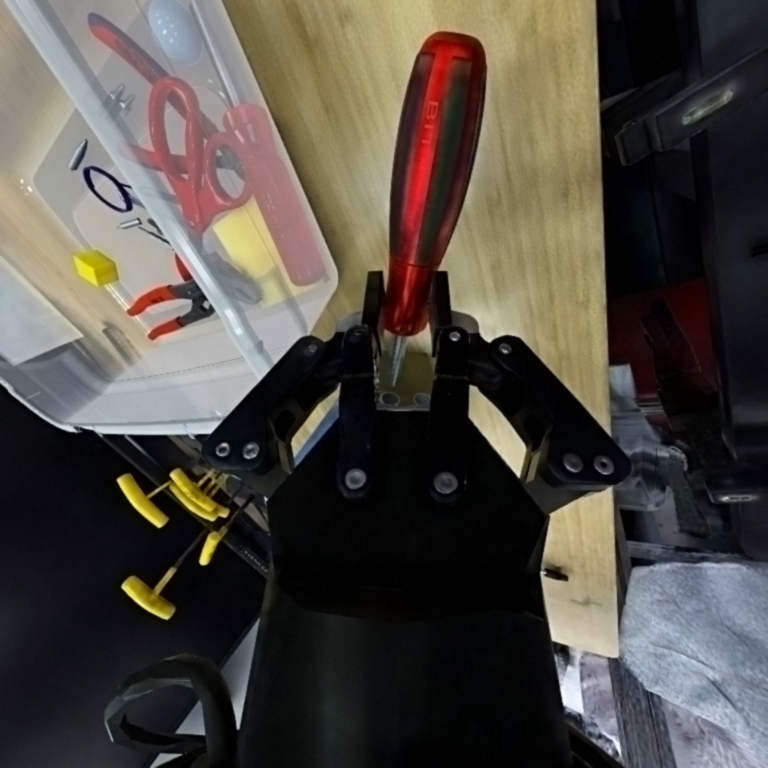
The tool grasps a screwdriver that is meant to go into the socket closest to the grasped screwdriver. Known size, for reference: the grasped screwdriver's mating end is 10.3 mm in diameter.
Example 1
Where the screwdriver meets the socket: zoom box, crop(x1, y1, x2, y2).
crop(350, 330, 450, 430)
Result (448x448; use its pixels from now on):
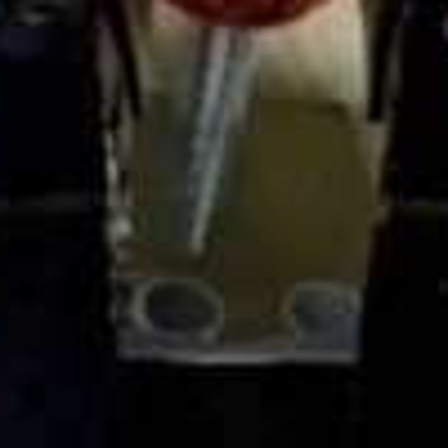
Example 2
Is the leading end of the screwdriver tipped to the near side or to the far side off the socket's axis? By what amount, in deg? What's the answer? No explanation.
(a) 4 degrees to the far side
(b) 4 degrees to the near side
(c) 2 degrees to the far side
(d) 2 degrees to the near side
a
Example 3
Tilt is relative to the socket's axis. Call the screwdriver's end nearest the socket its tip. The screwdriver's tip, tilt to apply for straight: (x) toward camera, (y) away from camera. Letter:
x
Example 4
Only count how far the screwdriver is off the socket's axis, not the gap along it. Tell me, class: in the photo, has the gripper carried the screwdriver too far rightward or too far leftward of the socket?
It has carried it too far leftward.
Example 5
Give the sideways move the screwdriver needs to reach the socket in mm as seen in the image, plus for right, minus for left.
+1.7 mm
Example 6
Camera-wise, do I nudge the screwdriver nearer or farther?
nearer
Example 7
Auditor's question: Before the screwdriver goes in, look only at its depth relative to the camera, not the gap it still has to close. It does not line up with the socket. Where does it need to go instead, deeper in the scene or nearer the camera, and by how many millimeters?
Nearer the camera, 6.5 mm
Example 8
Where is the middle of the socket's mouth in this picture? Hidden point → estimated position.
[179, 309]
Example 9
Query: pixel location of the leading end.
[184, 232]
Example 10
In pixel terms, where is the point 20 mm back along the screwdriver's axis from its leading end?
[201, 140]
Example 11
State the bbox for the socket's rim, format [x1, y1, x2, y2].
[141, 282, 216, 337]
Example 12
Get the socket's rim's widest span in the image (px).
76
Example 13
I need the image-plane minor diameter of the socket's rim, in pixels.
53
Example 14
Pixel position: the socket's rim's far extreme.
[184, 283]
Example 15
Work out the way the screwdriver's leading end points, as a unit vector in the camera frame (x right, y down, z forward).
[-0.11, 0.68, 0.72]
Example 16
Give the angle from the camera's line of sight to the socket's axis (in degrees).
45
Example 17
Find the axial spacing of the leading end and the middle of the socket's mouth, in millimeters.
10.8
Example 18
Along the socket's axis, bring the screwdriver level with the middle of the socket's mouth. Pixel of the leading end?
[174, 280]
